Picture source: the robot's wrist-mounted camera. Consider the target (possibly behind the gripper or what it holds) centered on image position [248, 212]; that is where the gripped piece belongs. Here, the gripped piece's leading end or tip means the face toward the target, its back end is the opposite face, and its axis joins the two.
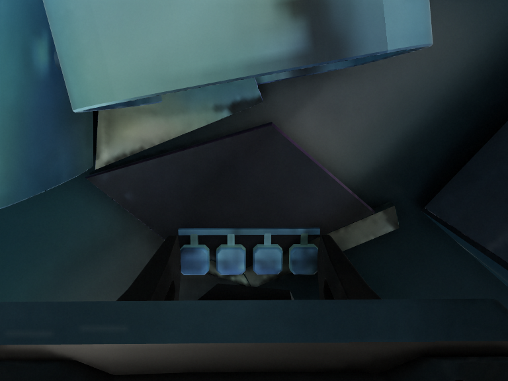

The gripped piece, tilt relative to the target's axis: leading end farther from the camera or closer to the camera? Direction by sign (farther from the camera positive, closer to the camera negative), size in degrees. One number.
+2
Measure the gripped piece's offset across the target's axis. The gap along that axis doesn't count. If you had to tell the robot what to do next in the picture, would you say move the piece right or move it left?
I'd say move it left.
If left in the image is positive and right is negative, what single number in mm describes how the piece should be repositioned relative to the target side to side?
+1 mm
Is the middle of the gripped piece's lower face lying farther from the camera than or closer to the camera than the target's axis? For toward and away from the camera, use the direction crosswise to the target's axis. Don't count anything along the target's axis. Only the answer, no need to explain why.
farther
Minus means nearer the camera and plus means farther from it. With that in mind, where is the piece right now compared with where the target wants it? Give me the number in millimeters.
+14 mm
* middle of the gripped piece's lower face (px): [249, 249]
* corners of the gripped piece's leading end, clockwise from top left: [178, 228], [319, 227], [317, 270], [180, 271]
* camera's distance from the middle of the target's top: 15.3 cm
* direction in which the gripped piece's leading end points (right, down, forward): [-0.02, -0.19, 0.98]
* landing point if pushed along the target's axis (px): [249, 248]
